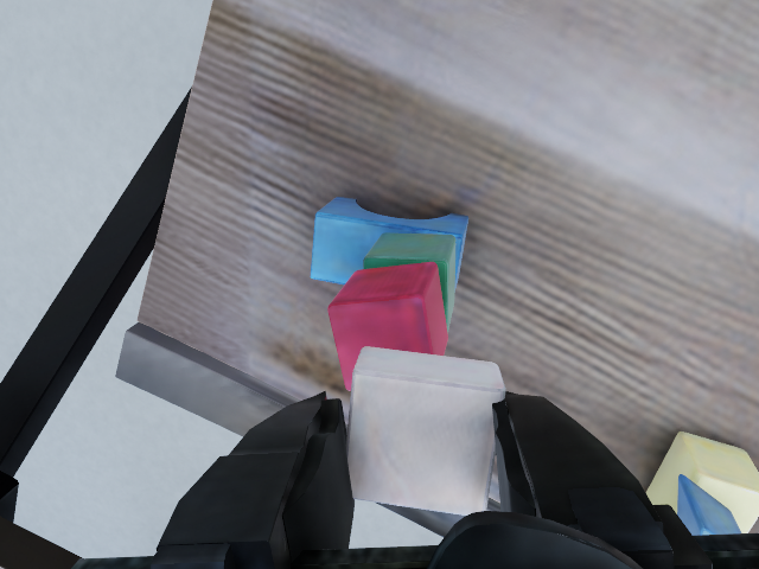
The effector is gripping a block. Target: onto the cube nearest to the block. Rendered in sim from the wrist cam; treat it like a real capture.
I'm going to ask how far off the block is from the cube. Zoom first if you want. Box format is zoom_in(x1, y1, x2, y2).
zoom_in(180, 169, 580, 569)
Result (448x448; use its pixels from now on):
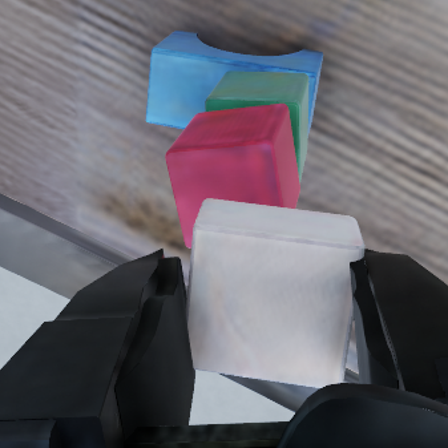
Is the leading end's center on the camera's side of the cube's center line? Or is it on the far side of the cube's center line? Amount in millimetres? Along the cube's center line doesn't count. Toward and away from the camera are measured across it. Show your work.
Leading end at (271, 272), cube at (225, 198)
Gap along the axis ≈ 34.4 mm
Pushed straight on, it lands at (291, 194)
Its miss has a component of 27.8 px towards the camera
Scale that way ≈ 3.35 px/mm
Offset = 27.8 / 3.35 = 8.3 mm
=> 8.3 mm to the camera's side
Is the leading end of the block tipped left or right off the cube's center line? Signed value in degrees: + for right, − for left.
-4
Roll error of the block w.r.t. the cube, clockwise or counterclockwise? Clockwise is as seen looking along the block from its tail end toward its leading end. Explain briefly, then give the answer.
Across its leading end, its midline runs from (197, 262) to (346, 282)
Matched to the cube, that would run from (198, 279) to (346, 264)
So it's rolled about 15° clockwise
=> Clockwise
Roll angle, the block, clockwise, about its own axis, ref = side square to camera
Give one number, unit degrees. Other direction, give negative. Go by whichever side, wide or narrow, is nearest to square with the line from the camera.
4
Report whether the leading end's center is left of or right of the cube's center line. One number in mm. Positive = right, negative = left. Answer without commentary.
15.6
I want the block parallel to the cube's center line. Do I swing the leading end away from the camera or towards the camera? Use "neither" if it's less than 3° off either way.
Towards
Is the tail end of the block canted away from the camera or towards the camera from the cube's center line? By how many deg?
11° towards
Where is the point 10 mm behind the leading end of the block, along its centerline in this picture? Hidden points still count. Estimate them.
(269, 296)
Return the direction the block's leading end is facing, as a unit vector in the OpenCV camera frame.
[0.10, -0.22, 0.97]
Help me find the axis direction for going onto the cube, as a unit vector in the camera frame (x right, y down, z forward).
[0.23, -0.37, 0.90]
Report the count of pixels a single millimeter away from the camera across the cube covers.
3.3
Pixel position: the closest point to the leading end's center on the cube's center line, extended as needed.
(189, 275)
